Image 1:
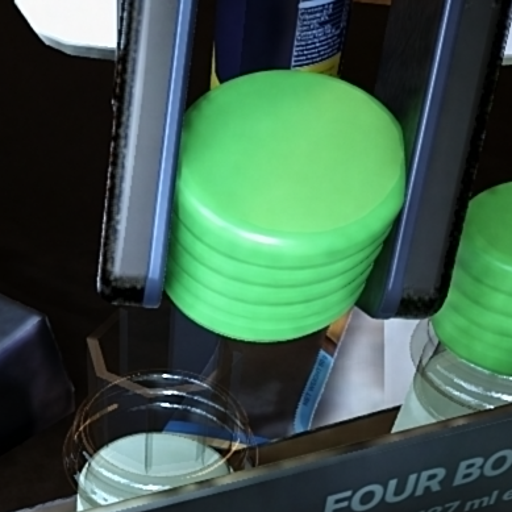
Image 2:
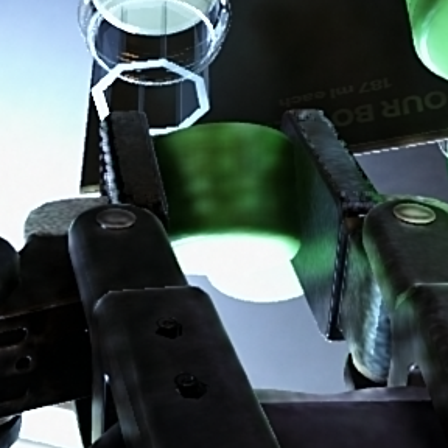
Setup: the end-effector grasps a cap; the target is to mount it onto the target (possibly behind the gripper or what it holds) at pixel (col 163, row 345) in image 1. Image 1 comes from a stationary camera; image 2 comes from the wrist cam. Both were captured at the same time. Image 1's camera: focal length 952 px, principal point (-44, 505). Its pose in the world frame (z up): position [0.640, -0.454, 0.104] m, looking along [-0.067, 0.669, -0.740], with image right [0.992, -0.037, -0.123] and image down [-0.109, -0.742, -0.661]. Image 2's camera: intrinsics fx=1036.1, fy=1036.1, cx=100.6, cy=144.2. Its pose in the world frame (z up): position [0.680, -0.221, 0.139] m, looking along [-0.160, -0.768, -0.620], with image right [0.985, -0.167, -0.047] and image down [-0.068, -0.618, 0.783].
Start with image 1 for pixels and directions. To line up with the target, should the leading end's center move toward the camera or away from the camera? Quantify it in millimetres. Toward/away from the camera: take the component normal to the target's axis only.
3 mm toward

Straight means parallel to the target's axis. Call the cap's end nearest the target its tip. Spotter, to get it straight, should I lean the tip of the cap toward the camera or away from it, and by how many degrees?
Toward the camera, 16°

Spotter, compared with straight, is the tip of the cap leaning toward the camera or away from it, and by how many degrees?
Away from the camera, 16°

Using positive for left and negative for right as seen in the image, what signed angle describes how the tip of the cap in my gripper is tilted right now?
6°

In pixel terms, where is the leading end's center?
(257, 258)

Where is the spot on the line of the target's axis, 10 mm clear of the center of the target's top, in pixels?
(166, 282)

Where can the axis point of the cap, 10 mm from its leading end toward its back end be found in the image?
(275, 200)

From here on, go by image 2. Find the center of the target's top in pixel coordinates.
(151, 99)

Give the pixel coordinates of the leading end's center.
(216, 151)

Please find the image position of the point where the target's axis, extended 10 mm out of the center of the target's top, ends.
(150, 145)

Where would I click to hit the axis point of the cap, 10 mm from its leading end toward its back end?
(220, 209)

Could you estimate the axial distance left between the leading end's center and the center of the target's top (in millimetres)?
12

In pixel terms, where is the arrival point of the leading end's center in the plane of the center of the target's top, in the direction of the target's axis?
(214, 95)

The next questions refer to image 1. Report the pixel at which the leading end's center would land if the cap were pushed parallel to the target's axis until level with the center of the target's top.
(247, 336)

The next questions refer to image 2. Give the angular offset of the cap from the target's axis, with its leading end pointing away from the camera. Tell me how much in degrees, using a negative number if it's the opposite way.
-17

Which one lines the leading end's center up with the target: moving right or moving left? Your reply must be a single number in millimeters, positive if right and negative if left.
-11

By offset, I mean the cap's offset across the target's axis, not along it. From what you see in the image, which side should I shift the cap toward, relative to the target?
The left
